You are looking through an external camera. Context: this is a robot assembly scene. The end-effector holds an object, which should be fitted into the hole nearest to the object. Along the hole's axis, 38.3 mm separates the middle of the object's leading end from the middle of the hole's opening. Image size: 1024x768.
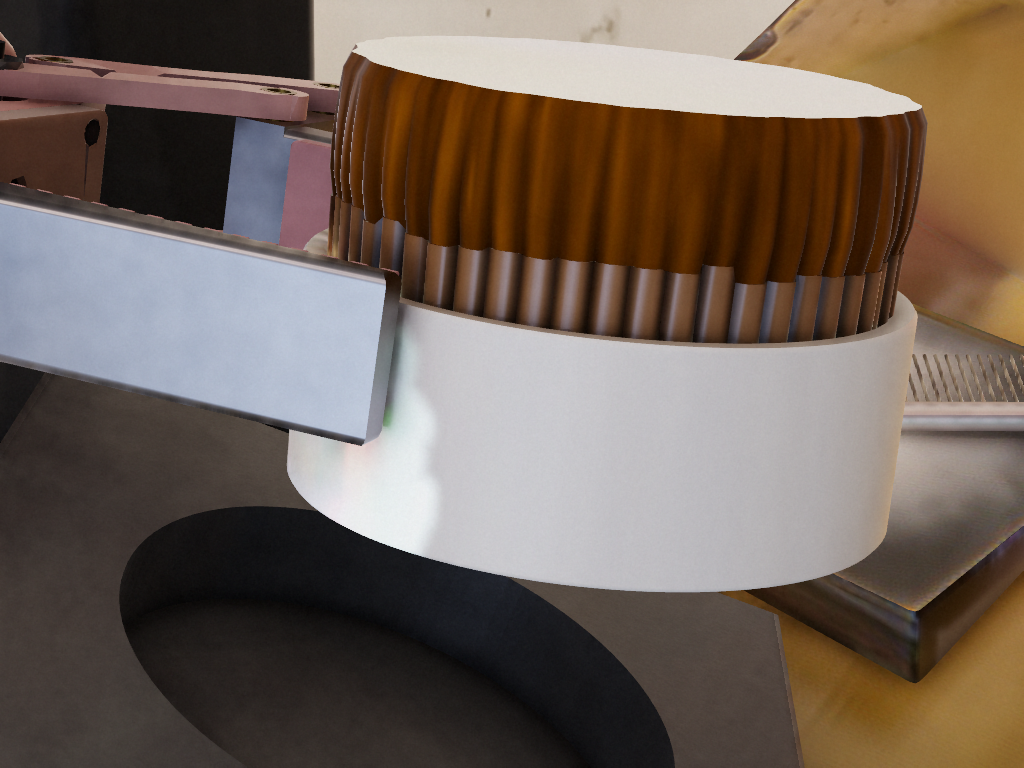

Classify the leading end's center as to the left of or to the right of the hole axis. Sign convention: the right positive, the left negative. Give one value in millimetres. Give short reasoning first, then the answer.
Leading end at [584, 488], hole at [403, 666]
Gap along the axis ≈ 38.3 mm
Pushed straight in, it lands at [483, 715]
Its miss has a component of 93.1 px to the right
Scale that way ≈ 6.99 px/mm
Offset = 93.1 / 6.99 = 13.3 mm
=> 13.3

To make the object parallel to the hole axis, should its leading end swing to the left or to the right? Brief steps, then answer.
Leading end at [584, 488]
50 mm back along its center line: [624, 123]
If it were straight, that would be at [732, 158]
The difference has a component of 113.1 px to the left
At about 7.74 px/mm, that's 113.1 / 7.74 = 14.6 mm
Its rear end leans asin(14.6 / 50) = 17° that way, so its leading end points to the right
=> left

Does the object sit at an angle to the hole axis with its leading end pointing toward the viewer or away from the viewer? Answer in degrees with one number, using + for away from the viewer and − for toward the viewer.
-5

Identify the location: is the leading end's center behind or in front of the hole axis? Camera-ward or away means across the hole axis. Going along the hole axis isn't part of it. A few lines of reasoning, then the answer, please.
Leading end at [584, 488], hole at [403, 666]
Gap along the axis ≈ 38.3 mm
Pushed straight in, it lands at [483, 715]
Its miss has a component of 12.1 px toward the viewer
Scale that way ≈ 3.39 px/mm
Offset = 12.1 / 3.39 = 3.6 mm
=> in front

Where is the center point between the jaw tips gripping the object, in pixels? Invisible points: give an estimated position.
[597, 325]

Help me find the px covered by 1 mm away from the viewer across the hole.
3.4

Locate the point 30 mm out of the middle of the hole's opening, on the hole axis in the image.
[478, 490]

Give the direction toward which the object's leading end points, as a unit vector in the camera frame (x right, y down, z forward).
[-0.10, 0.96, 0.25]

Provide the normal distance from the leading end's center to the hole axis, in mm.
13.8
